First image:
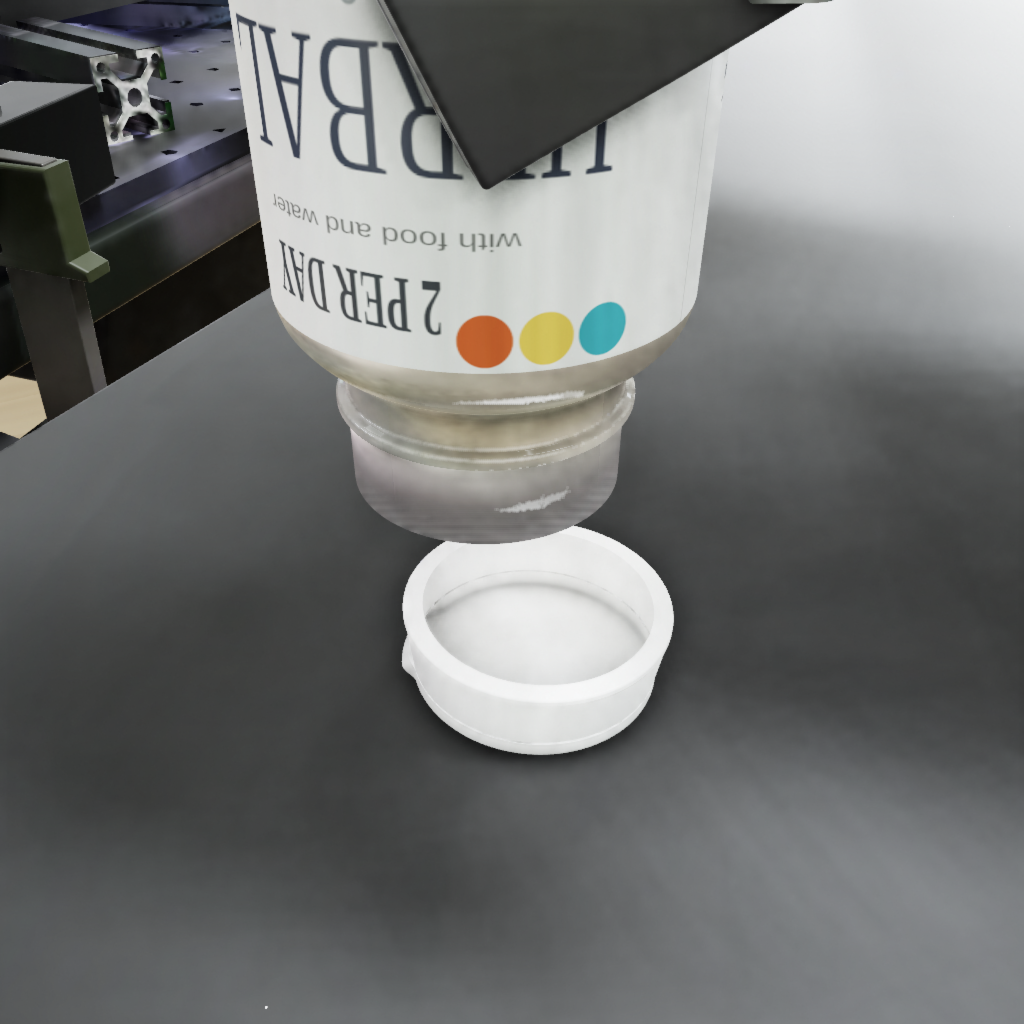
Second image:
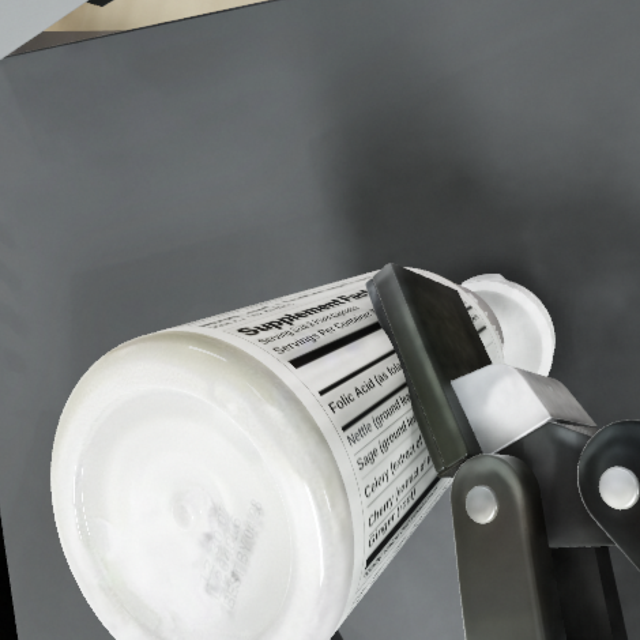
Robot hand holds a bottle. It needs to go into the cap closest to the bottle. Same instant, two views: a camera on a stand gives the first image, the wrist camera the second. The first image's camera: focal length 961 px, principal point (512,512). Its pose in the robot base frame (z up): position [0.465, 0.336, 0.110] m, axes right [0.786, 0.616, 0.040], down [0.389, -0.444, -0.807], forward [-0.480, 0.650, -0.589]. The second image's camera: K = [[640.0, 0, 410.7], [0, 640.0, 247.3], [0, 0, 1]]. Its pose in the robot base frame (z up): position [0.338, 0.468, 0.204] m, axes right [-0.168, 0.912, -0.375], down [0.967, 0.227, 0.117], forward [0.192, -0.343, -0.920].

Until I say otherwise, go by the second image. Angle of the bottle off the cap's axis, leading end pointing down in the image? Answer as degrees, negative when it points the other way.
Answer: +2
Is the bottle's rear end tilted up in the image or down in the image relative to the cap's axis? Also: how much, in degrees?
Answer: up, 2 degrees
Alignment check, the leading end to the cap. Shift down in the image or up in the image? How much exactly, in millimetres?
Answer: down, 6.7 mm
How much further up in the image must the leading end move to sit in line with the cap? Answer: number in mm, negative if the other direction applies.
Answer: -6.7
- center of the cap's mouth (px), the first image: (538,600)
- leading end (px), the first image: (486,463)
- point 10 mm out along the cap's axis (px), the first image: (542,549)
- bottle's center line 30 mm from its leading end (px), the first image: (485,248)
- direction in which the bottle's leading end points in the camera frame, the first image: [-0.01, 0.81, 0.59]
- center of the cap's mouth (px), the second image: (486,345)
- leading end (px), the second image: (443,343)
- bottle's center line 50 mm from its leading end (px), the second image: (361,398)
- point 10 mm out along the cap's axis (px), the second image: (477,353)
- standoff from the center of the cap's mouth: 25.7 mm
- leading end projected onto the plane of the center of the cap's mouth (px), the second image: (470,323)
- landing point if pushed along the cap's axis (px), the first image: (482,606)
